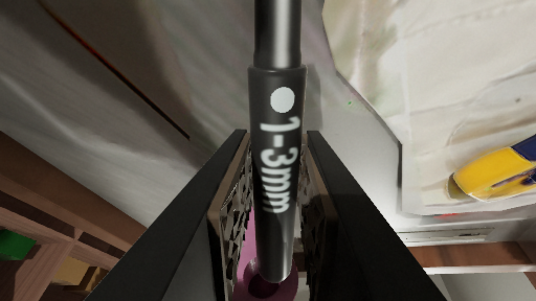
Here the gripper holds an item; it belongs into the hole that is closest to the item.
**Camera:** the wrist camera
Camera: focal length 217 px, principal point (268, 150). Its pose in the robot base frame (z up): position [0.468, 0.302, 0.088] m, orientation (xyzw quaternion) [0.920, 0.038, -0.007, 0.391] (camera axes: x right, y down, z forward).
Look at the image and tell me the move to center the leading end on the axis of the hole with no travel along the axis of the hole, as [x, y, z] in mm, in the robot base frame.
[-5.8, -0.5, 0.5]
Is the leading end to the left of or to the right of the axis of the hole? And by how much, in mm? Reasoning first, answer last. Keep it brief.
Leading end at (274, 267), hole at (262, 275)
Gap along the axis ≈ 12.6 mm
Pushed straight in, it lands at (273, 275)
Its miss has a component of 11.7 px to the right
Scale that way ≈ 1.99 px/mm
Offset = 11.7 / 1.99 = 5.9 mm
So: right, 5.9 mm
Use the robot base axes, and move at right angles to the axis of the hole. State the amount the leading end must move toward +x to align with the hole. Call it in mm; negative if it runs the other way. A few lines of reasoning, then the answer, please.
Move to the right ≈ -5.9 mm, along [1.00, 0.08, -0.04]
Move toward the bottom of the picture ≈ 0.3 mm, along [0.04, 0.00, 1.00]
x: -5.9 × 1.0 + 0.3 × 0.04 = -5.9 mm
So: -5.9
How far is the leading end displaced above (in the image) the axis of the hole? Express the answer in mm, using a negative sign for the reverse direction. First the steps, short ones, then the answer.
Leading end at (274, 267), hole at (262, 275)
Gap along the axis ≈ 12.6 mm
Pushed straight in, it lands at (273, 275)
Its miss has a component of 0.6 px toward the top of the picture
Scale that way ≈ 2.22 px/mm
Offset = 0.6 / 2.22 = 0.3 mm
So: +0.3
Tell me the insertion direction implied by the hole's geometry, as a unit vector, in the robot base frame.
[0.08, -1.00, 0.00]
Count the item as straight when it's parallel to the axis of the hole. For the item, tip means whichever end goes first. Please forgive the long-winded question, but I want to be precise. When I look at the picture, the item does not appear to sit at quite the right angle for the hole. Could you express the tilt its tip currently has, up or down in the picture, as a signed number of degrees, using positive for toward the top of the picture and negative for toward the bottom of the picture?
-16°
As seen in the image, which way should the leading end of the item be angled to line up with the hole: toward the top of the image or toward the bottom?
top
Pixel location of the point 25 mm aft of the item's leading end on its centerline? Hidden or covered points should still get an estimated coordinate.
(274, 230)
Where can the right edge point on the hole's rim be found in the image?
(281, 275)
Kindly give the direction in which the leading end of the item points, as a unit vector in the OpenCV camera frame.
[0.00, 0.87, 0.50]
